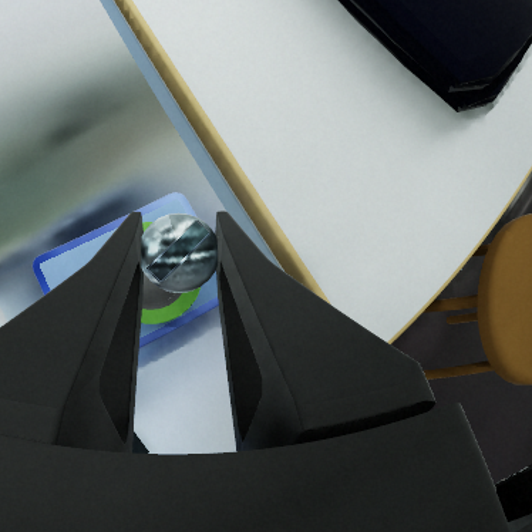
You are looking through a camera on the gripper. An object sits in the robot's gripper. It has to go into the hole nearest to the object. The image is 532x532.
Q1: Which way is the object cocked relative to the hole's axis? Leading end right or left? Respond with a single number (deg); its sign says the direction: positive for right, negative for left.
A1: 5
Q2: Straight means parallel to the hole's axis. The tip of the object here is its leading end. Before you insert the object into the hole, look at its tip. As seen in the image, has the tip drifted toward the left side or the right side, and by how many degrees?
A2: The right side, 5 degrees
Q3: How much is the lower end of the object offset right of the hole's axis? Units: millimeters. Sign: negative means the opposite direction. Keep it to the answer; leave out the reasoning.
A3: 8
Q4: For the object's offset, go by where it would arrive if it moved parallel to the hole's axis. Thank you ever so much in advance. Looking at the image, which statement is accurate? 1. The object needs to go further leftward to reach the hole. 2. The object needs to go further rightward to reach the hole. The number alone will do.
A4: 1
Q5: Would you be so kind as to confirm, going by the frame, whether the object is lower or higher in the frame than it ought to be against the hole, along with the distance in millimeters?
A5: Higher, 3 mm
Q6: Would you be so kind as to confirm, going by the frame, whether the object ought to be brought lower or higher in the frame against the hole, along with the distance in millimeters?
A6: Lower, 3 mm
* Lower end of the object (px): x=179, y=255
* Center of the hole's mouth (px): x=150, y=272
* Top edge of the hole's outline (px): x=151, y=240
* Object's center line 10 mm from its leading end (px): x=179, y=251
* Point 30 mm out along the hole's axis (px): x=152, y=263
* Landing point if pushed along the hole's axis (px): x=173, y=264
